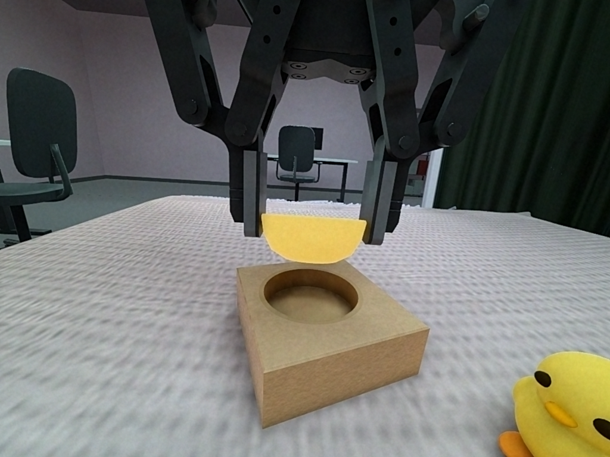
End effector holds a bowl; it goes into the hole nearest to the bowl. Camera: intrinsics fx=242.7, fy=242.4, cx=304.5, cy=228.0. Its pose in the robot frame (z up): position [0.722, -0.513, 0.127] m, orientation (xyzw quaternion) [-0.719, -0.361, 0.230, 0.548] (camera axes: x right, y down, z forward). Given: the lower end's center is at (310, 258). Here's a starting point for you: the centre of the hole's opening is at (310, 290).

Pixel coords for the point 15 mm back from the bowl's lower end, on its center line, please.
(312, 227)

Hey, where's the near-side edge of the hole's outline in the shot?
(308, 320)

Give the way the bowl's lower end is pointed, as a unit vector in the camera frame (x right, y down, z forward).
[-0.07, 1.00, 0.04]

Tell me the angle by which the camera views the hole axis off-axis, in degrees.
58.8°

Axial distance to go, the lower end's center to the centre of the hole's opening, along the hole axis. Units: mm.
18 mm

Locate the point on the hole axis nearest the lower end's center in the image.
(313, 257)

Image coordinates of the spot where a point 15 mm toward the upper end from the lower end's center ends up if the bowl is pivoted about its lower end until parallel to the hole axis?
(313, 228)

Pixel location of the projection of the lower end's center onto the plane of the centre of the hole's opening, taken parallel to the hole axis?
(308, 291)

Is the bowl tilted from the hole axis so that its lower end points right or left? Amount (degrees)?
right, 0.6°

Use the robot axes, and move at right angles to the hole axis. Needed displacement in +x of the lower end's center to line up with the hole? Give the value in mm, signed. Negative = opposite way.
0

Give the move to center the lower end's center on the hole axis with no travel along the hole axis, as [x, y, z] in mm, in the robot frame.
[-0.4, 2.2, 0.0]

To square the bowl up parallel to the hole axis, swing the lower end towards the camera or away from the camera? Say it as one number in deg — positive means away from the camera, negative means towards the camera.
15.0

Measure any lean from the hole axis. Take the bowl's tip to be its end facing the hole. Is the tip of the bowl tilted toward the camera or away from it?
toward

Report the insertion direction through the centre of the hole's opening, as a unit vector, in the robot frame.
[0.00, 0.00, -1.00]

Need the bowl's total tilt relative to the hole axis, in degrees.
15.0°
